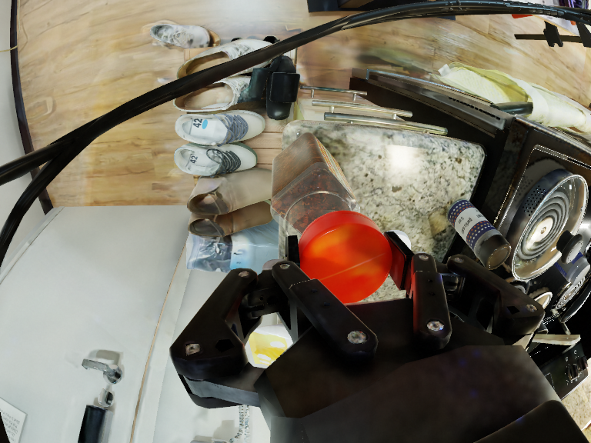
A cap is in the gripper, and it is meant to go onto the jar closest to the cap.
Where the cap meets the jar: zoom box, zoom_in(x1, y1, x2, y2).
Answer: zoom_in(230, 150, 430, 350)
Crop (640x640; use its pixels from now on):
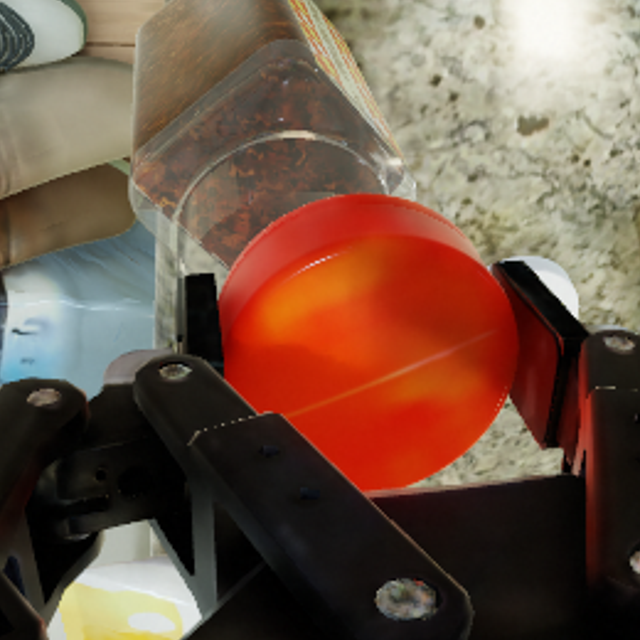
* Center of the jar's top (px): [297, 290]
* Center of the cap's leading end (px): [354, 322]
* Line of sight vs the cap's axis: 30°
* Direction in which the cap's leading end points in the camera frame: [-0.03, -0.37, 0.93]
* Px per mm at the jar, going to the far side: 3.6
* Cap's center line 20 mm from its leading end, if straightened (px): [375, 394]
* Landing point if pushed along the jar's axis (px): [341, 279]

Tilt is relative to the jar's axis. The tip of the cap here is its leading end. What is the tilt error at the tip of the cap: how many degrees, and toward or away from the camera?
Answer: 14° away from the camera

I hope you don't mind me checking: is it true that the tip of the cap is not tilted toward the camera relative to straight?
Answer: Yes

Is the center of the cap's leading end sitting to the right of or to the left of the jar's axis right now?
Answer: Right
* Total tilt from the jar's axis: 14°
